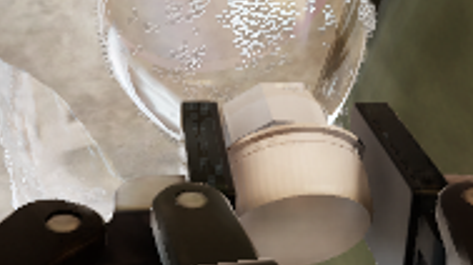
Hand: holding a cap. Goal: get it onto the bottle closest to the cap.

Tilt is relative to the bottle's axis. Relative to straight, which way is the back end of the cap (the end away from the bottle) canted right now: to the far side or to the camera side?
Far side

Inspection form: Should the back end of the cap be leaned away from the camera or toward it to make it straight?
The back end should be leaned 6.0° toward the camera.

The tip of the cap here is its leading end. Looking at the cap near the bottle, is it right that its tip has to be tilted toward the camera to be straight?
No

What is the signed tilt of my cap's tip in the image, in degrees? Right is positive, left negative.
5.5°

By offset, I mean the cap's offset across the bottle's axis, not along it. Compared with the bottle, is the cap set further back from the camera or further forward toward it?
Further forward

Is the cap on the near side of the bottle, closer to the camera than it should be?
Yes
